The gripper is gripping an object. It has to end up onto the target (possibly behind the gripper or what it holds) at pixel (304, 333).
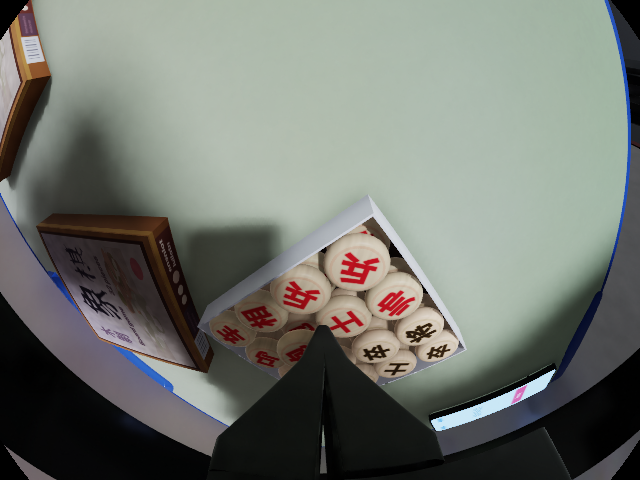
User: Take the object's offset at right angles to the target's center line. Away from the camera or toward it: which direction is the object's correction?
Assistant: Away from the camera.
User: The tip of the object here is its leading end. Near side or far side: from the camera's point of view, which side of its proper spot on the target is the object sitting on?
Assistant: Near side
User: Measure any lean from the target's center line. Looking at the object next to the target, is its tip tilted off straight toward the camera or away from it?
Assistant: Its tip is tilted off away from the camera.
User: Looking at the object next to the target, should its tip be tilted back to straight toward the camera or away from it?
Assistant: Its tip should be tilted back toward the camera.
